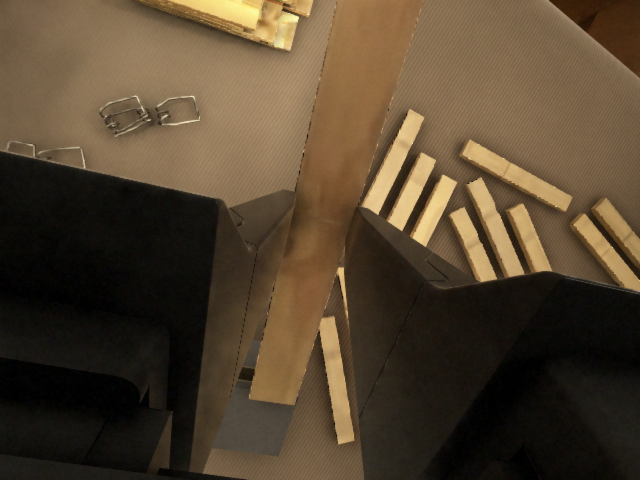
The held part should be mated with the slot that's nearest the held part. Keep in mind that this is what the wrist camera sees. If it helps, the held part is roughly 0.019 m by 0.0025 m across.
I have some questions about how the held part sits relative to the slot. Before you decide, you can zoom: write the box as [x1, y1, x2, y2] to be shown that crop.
[170, 200, 430, 460]
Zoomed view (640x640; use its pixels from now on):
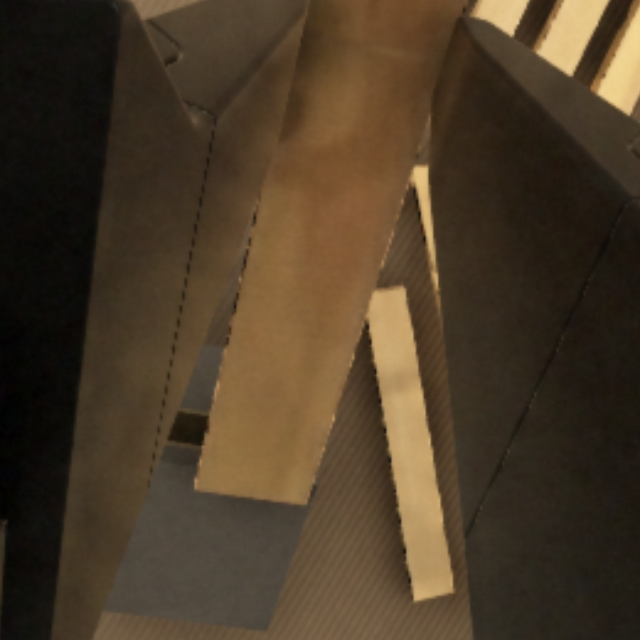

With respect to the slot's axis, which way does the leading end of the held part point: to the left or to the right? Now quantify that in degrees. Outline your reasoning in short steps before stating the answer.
Leading end at [251, 491]
50 mm back along its center line: [312, 263]
If it were straight, that would be at [316, 267]
The difference has a component of 4.0 px to the left
At about 7.1 px/mm, that's 4.0 / 7.1 = 0.6 mm
Its back end leans asin(0.6 / 50) = 1° that way, so its leading end points to the right
So: 1° right

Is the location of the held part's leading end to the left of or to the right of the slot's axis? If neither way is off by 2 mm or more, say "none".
right

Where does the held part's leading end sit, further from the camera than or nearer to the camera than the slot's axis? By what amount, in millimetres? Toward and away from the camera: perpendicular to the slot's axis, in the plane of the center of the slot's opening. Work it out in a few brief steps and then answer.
Leading end at [251, 491], slot at [210, 431]
Gap along the axis ≈ 3.1 mm
Pushed straight in, it lands at [247, 502]
Its miss has a component of 60.6 px nearer to the camera
Scale that way ≈ 4.97 px/mm
Offset = 60.6 / 4.97 = 12.2 mm
So: 12.2 mm nearer

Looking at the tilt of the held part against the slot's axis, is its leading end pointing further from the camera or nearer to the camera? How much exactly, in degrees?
1° nearer

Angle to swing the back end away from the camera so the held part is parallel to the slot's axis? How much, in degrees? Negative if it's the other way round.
-1

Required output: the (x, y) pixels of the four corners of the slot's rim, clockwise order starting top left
[150, 406], [274, 426], [271, 456], [143, 436]

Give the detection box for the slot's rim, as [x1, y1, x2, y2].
[143, 406, 274, 456]

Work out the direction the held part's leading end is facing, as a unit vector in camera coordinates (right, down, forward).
[-0.24, 0.85, 0.46]

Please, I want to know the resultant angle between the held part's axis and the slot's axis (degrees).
1
